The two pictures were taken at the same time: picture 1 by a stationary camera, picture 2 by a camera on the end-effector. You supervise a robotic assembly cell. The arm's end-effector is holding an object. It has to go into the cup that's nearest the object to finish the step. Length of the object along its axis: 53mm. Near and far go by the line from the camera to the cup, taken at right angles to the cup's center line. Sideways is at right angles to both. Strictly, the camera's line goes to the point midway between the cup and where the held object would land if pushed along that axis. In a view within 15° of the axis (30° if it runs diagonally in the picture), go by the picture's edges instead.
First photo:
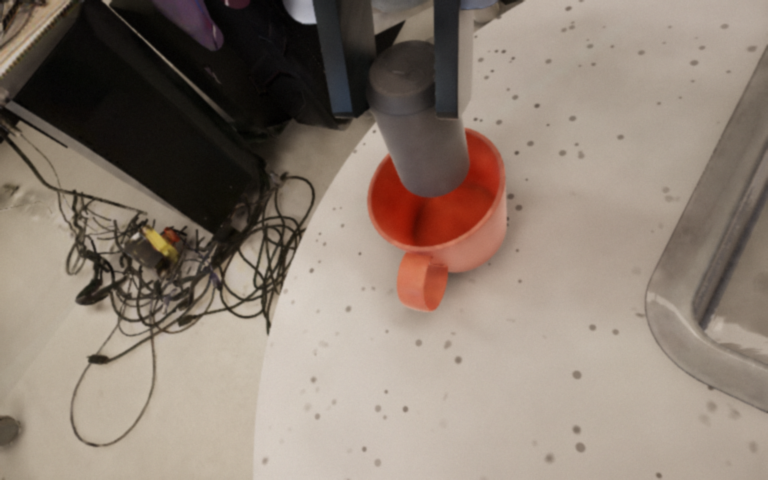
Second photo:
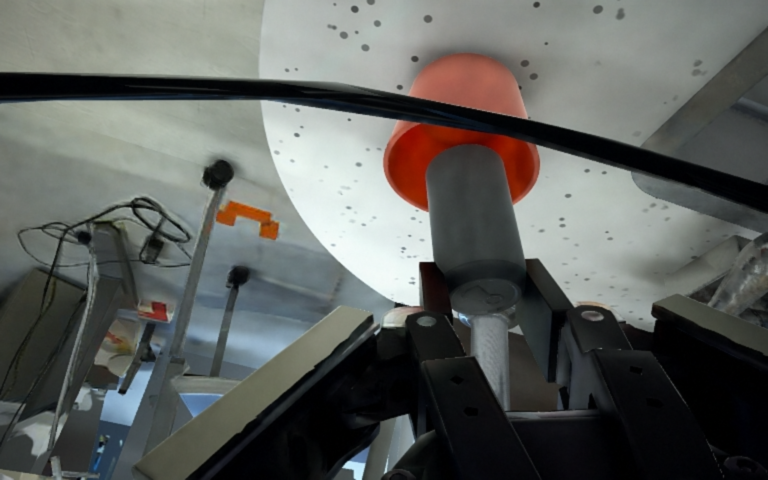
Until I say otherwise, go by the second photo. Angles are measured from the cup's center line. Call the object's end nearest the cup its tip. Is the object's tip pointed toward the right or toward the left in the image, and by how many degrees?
Toward the left, 8.8°
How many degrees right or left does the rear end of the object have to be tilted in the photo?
8.8° left.
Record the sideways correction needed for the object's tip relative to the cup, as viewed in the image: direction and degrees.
Right, 8.8°
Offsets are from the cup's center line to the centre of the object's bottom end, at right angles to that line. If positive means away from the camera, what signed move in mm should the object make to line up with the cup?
+5 mm
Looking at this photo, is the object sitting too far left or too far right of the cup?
It's sitting too far right.
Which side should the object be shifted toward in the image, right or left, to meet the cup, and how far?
Left, 2 mm
